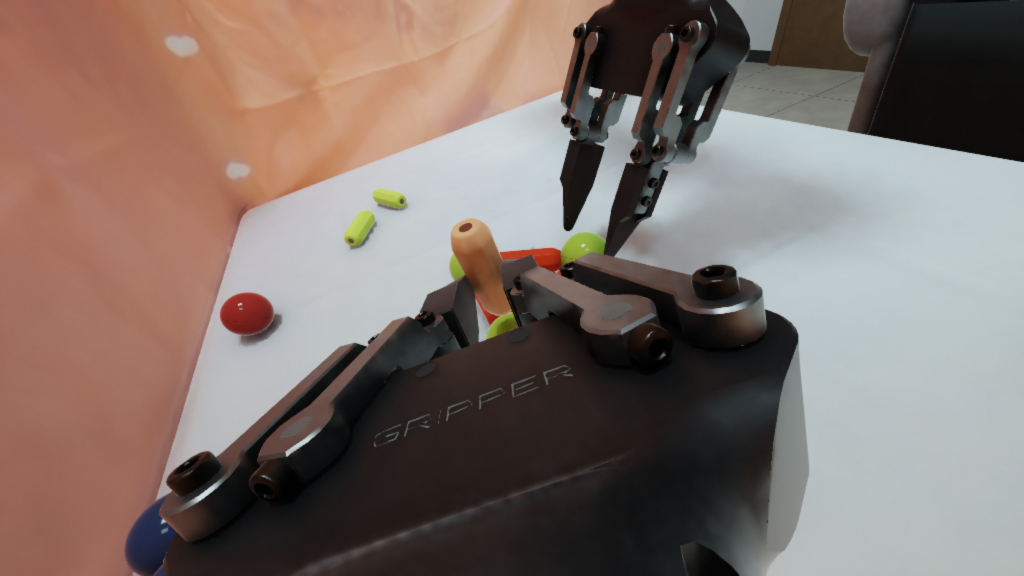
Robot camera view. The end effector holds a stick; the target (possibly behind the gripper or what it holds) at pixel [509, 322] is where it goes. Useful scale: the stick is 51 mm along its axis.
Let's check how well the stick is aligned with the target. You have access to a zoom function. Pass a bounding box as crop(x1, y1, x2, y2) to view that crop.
crop(390, 150, 590, 350)
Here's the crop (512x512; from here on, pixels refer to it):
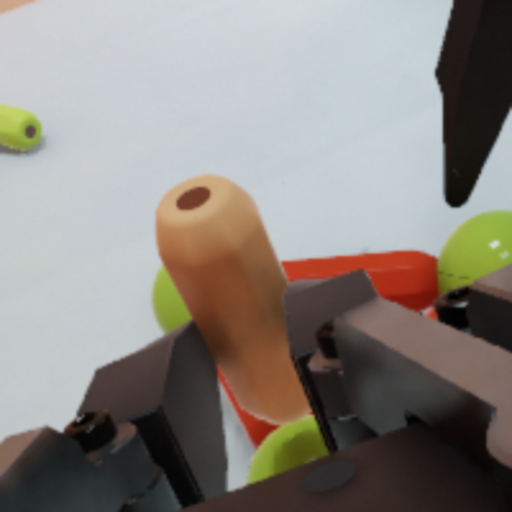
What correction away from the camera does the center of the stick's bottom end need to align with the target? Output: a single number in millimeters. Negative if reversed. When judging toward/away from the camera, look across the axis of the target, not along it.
2.7
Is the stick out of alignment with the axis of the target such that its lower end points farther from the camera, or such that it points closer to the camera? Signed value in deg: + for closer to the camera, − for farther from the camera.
-1
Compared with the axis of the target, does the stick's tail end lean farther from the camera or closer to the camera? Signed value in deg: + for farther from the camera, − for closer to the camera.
-1
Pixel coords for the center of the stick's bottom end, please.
(289, 400)
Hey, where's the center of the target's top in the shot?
(305, 440)
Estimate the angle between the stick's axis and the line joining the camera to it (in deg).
45°
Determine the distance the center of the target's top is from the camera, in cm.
18.8 cm
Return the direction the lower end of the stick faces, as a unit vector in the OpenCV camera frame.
[0.29, 0.67, 0.68]
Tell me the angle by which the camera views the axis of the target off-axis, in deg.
43°
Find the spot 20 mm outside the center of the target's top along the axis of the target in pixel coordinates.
(284, 374)
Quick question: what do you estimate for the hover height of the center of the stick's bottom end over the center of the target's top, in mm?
15.3 mm
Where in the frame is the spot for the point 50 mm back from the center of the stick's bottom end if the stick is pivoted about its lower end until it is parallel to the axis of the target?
(221, 186)
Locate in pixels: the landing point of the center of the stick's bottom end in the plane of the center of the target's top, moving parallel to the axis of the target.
(306, 450)
